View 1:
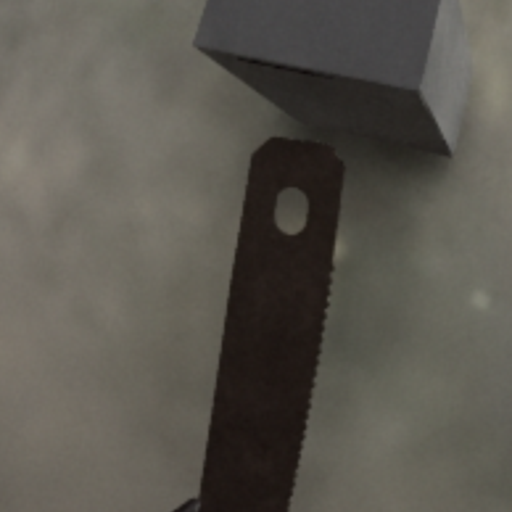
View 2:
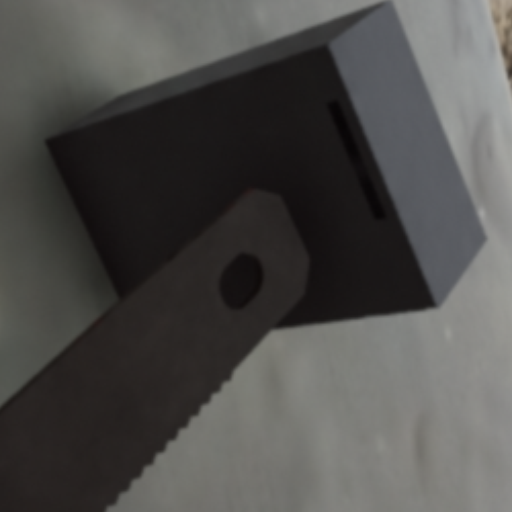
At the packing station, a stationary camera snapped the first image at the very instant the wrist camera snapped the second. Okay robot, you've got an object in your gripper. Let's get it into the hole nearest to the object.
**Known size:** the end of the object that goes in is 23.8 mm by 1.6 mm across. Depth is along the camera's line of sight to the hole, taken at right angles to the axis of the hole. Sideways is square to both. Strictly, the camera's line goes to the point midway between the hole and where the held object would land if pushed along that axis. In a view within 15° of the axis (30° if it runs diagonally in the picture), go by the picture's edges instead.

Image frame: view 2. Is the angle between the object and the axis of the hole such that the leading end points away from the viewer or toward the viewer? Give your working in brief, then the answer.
Leading end at (292, 227)
50 mm back along its center line: (115, 402)
If it were straight, that would be at (141, 373)
The difference has a component of 44.8 px away from the viewer
At about 4.14 px/mm, that's 44.8 / 4.14 = 10.8 mm
Its rear end leans asin(10.8 / 50) = 12° that way, so its leading end points toward the viewer
Answer: Toward
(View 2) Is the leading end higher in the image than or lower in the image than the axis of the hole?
Lower
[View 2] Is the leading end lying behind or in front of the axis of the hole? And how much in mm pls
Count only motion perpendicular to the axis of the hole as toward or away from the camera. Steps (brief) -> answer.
View 2: leading end at (292, 227), hole at (356, 160)
View 1: leading end at (300, 139), hole at (282, 67)
Let g be the gap along the axis, d the offset away from view 2's camera, and s the offset downward in view 2
s ≈ 0.6 mm
In view 2 it looks 17.0 mm out along the axis: 0.56 g + 0.83 d = 17.0
In view 1 it looks 14.9 mm out along the axis: 0.98 g + 0.13 d - 0.16 s = 14.9
Solving: g = 13.8 mm, d = 11.2 mm
Answer: Behind, 11.2 mm
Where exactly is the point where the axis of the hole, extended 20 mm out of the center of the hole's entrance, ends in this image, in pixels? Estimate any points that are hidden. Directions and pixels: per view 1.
(256, 151)
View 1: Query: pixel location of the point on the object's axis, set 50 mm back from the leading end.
(271, 341)
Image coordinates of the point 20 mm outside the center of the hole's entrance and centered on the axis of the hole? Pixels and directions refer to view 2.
(310, 205)
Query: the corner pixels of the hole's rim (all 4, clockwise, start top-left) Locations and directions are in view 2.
(326, 102), (337, 99), (386, 217), (375, 220)
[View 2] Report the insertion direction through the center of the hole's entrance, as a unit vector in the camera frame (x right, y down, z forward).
[0.54, -0.39, 0.74]
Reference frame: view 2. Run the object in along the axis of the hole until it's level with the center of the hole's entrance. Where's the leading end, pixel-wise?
(324, 196)
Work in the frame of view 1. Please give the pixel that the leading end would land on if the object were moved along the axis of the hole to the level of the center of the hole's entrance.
(317, 84)
